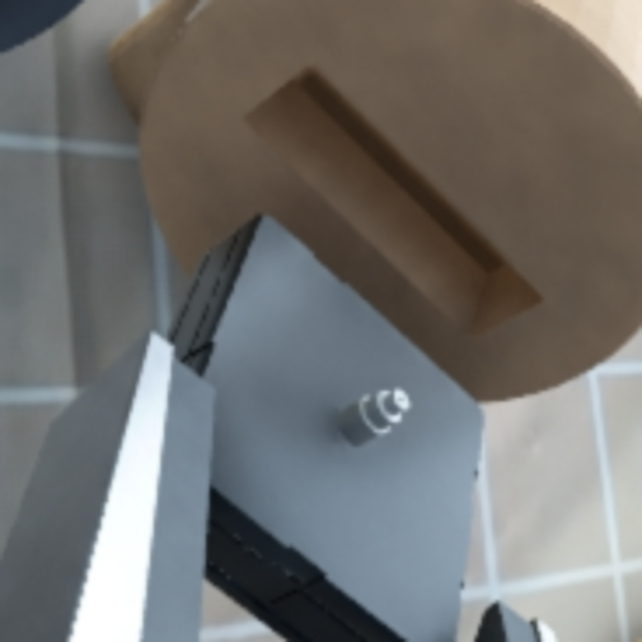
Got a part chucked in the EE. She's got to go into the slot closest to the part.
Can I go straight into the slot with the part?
Not yet. Tilt the part's tail end 4.2° to the left and 3.8° away from the viewer, pivoting on its leading end. Move the part 17.0 mm toward the viewer. Then slide it straight in.
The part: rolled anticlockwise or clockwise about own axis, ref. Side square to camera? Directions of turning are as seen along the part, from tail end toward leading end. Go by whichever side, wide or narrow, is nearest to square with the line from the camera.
clockwise
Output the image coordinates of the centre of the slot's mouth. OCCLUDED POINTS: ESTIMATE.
(395, 210)
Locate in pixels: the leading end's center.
(349, 330)
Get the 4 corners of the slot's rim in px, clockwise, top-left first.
(241, 118), (310, 64), (545, 299), (470, 339)
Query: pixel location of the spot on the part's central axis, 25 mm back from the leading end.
(321, 434)
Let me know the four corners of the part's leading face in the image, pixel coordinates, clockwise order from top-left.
(204, 250), (263, 205), (487, 408), (425, 442)
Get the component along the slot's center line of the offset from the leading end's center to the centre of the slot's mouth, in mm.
14.4
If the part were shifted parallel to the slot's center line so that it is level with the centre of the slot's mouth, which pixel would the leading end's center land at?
(369, 277)
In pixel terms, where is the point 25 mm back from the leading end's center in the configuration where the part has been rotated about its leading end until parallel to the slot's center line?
(308, 436)
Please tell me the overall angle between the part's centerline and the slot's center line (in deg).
5.6
